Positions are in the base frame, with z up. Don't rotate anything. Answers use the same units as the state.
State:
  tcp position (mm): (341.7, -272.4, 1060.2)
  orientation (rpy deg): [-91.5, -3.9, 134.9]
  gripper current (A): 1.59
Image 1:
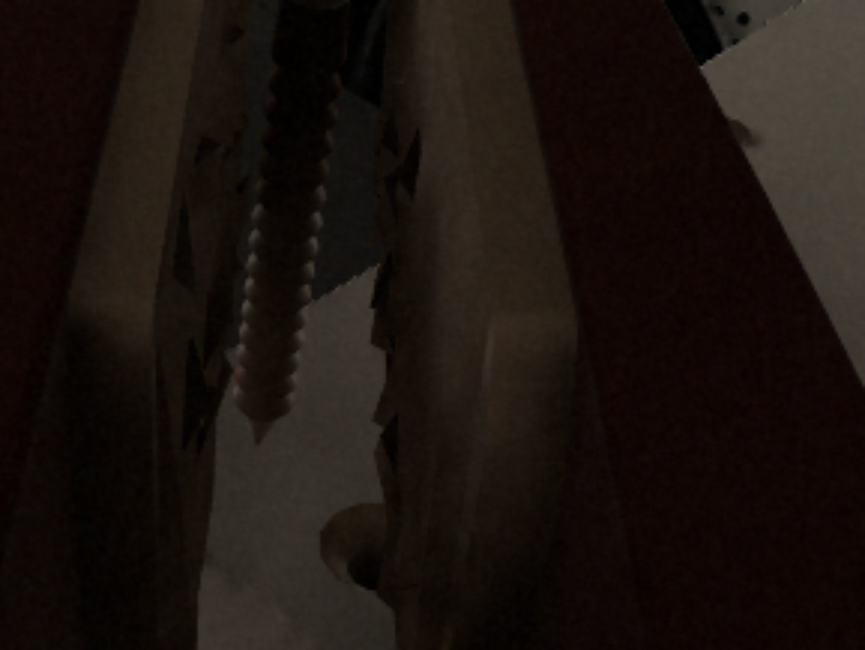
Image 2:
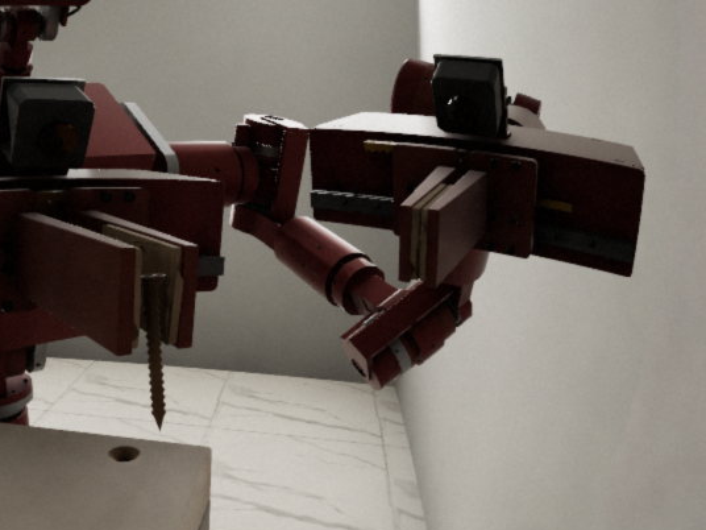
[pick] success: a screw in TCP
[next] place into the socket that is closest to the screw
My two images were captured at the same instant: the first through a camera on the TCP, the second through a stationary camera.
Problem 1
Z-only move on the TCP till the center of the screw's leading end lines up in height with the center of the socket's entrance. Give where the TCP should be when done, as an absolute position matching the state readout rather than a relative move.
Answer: (341.7, -272.4, 1055.1)
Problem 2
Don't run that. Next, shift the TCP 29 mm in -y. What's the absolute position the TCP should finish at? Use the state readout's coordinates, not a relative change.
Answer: (341.7, -301.4, 1060.2)
